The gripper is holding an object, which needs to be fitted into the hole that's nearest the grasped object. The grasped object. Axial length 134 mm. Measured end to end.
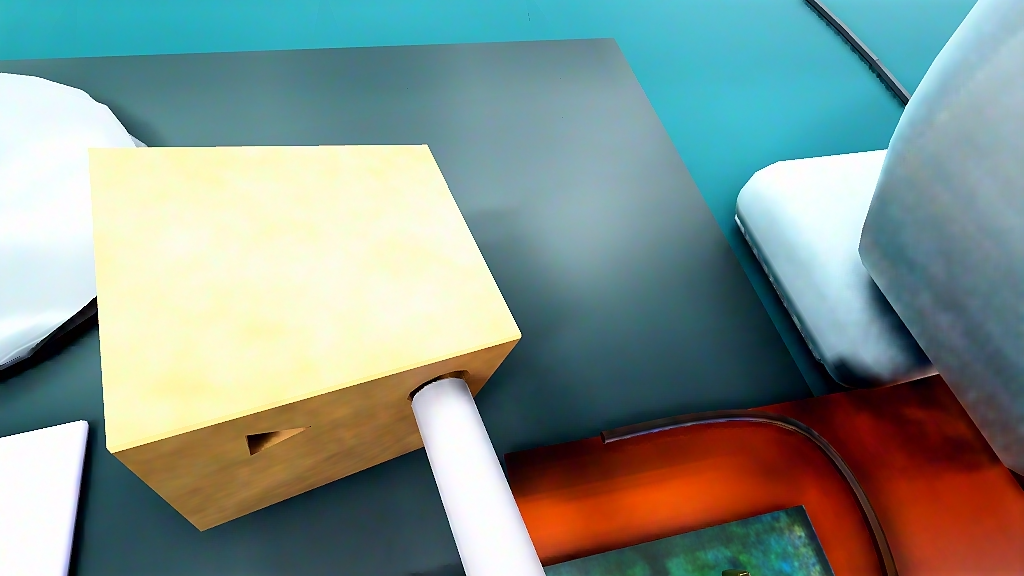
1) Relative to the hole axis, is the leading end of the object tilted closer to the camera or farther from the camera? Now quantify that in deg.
farther, 9.0°
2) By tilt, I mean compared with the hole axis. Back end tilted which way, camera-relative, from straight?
Toward the camera.
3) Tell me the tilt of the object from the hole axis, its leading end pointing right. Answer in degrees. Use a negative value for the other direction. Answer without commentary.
1.0
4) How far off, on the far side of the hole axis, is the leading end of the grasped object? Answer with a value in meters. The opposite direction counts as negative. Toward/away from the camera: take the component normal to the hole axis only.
-0.0005
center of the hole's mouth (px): (439, 386)
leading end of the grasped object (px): (438, 391)
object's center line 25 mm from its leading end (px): (494, 543)
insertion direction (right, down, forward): [-0.42, -0.82, 0.40]
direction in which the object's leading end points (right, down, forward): [-0.40, -0.74, 0.54]
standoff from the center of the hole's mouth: 0.0010 m
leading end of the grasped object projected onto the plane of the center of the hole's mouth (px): (436, 386)
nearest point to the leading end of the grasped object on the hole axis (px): (441, 391)
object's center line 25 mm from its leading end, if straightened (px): (497, 543)
